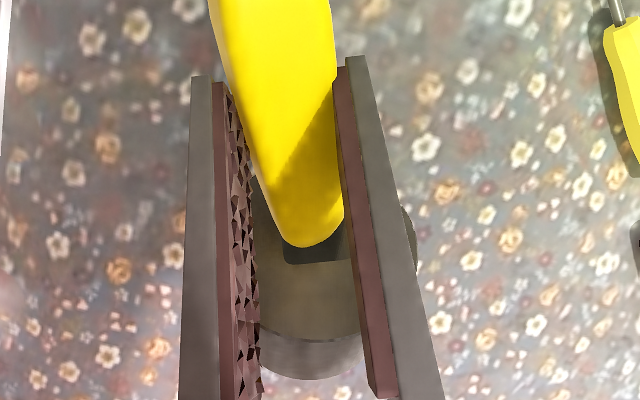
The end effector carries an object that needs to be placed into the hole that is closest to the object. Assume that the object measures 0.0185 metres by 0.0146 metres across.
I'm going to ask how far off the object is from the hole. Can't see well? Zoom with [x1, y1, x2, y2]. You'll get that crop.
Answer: [170, 0, 520, 350]
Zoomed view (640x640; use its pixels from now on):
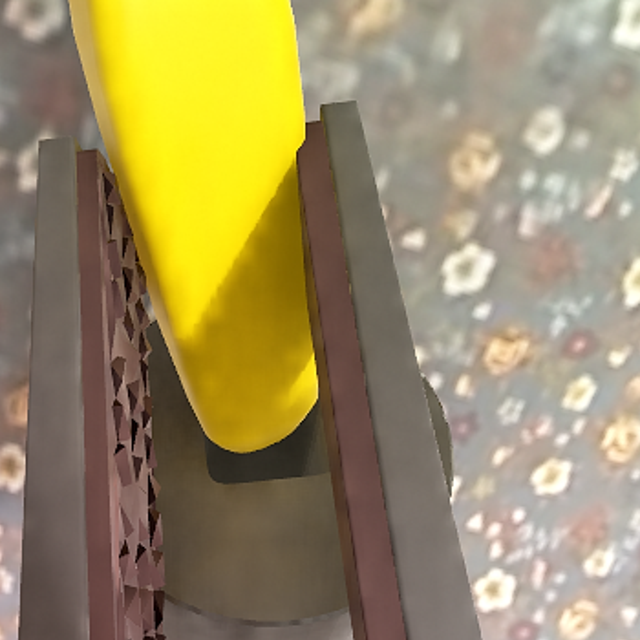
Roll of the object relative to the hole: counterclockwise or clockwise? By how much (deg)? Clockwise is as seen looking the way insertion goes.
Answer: counterclockwise, 16°
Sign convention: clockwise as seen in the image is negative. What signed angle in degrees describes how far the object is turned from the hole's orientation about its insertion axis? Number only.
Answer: 16
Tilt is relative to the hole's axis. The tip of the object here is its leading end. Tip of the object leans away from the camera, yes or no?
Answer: No
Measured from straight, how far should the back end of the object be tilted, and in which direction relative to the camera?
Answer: 3°, toward the camera
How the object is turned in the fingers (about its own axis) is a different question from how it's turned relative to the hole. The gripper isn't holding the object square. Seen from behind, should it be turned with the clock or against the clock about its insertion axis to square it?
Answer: It should be turned with the clock.
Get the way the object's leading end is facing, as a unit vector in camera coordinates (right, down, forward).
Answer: [0.09, 0.63, 0.77]
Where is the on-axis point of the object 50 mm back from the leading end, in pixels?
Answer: [201, 126]
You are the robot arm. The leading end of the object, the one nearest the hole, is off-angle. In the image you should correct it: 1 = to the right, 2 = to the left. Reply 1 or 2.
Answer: 2
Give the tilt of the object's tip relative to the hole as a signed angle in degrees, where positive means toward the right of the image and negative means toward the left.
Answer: +9°
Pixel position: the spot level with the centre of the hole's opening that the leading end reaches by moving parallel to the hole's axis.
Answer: [254, 437]
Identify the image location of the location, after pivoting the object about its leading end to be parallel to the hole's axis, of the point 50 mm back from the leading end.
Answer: [283, 144]
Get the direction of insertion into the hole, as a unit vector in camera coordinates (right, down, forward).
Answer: [-0.07, 0.58, 0.81]
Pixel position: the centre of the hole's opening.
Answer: [267, 433]
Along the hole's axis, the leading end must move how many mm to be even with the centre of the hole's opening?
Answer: 5.0 mm
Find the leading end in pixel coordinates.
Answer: [256, 420]
